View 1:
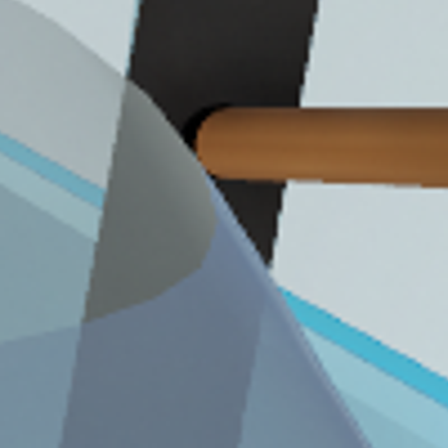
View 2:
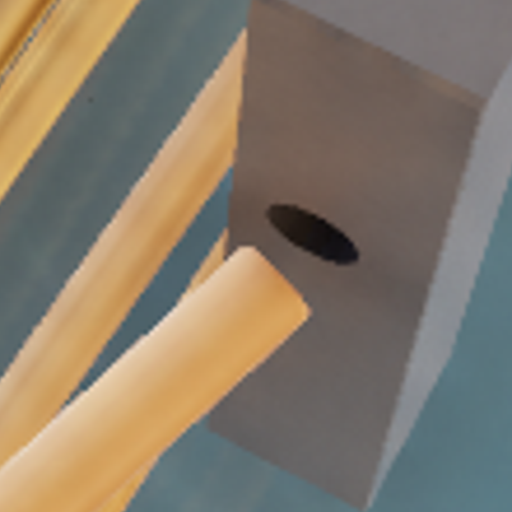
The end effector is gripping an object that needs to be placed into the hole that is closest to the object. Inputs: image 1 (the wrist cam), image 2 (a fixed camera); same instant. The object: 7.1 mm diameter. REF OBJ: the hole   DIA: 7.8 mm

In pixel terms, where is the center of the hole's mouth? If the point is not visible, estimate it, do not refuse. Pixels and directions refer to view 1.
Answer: [220, 142]

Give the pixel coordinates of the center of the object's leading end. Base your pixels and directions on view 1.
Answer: [229, 143]

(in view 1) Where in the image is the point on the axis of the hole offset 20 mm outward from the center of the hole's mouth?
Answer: [224, 179]

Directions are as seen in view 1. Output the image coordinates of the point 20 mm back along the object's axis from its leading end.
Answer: [315, 145]

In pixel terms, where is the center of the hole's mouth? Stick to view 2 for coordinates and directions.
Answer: [312, 234]

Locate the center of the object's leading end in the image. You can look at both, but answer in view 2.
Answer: [279, 278]

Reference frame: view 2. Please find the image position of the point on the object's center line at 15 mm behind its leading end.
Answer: [130, 415]

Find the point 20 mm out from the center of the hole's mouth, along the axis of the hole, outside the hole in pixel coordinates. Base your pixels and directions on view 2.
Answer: [185, 460]

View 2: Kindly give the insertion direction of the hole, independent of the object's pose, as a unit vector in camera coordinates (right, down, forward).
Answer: [0.48, -0.80, 0.37]

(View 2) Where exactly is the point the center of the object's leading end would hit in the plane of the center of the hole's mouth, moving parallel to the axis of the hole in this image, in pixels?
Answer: [304, 233]

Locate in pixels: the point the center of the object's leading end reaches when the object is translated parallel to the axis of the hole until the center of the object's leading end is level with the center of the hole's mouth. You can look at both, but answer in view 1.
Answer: [228, 136]

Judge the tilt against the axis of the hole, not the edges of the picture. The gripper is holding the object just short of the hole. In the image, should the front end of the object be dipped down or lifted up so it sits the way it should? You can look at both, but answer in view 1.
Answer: up

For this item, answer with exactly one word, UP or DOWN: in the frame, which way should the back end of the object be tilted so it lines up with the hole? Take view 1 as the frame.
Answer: DOWN

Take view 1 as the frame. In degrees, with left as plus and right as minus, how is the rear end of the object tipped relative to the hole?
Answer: -21°

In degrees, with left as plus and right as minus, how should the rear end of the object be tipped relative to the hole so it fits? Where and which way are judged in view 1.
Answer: +21°

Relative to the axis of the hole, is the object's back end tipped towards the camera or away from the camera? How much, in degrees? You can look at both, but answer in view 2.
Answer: 14° away

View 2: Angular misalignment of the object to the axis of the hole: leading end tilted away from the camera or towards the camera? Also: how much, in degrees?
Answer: 14° towards
